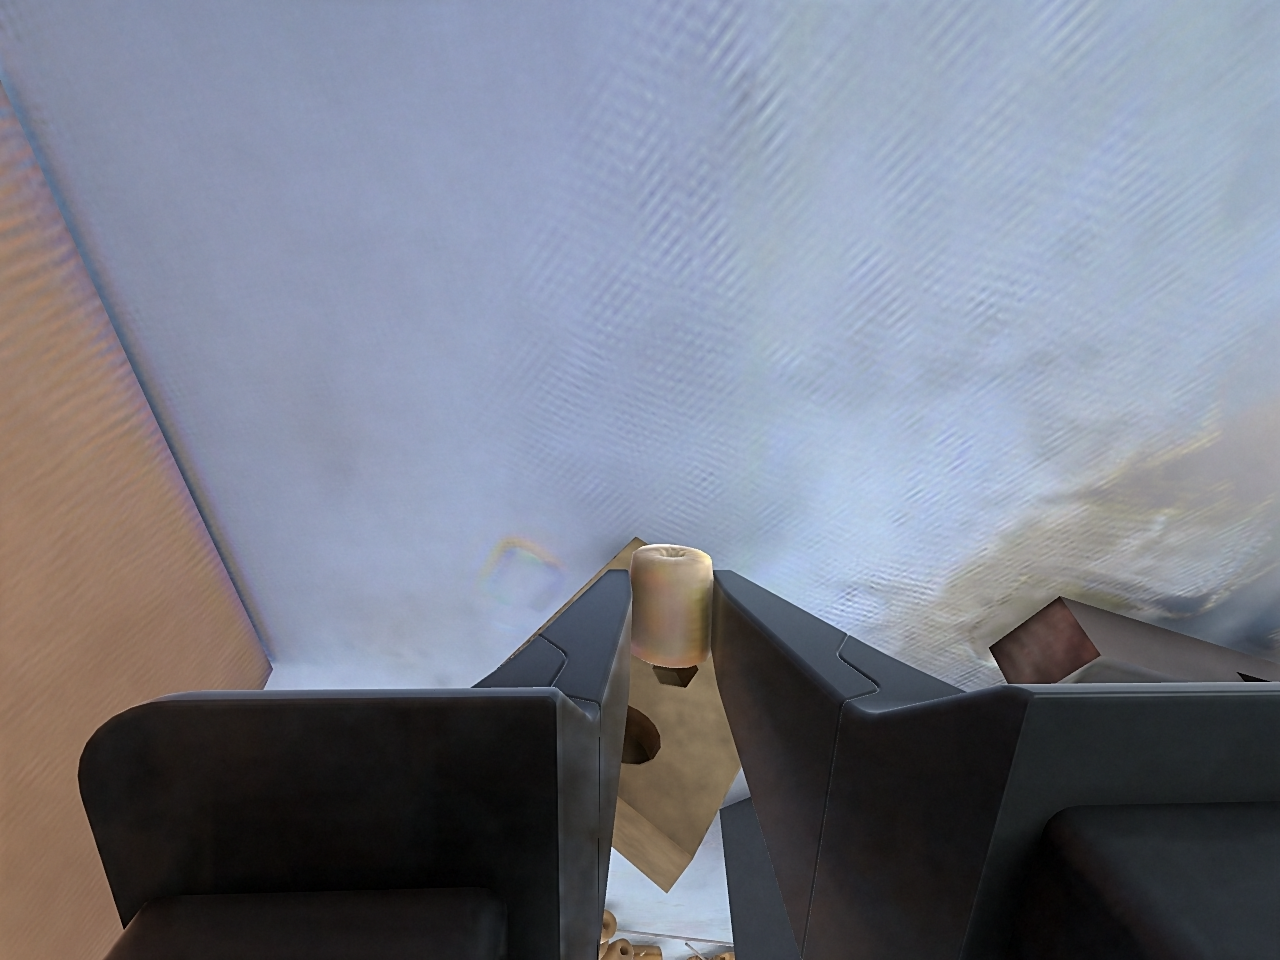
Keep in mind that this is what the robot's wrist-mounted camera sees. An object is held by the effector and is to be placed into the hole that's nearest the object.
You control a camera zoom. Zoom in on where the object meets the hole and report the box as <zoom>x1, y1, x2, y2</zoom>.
<zoom>430, 500, 780, 850</zoom>
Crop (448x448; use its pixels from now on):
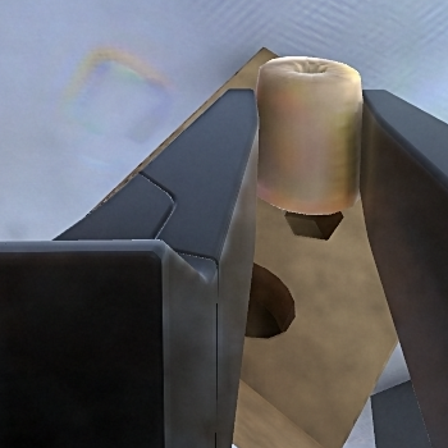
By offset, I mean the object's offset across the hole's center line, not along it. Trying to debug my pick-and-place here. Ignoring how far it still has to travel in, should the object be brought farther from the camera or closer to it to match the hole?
Closer
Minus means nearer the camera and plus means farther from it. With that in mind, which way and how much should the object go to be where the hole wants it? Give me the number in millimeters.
-1 mm
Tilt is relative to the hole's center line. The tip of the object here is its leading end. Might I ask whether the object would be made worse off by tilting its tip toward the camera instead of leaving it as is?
Yes
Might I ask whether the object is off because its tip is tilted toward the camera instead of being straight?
Yes
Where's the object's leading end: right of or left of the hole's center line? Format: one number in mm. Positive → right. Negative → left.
+2
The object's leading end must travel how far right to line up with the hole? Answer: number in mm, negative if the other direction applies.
-2
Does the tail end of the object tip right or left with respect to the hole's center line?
Left
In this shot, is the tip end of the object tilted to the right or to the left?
It's tilted to the right.
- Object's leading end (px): [304, 192]
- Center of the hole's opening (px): [248, 297]
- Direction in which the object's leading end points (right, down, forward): [-0.03, 0.97, 0.26]
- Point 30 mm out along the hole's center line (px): [282, 202]
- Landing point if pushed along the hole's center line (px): [262, 297]
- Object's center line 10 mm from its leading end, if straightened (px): [319, 152]
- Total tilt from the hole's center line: 27 deg
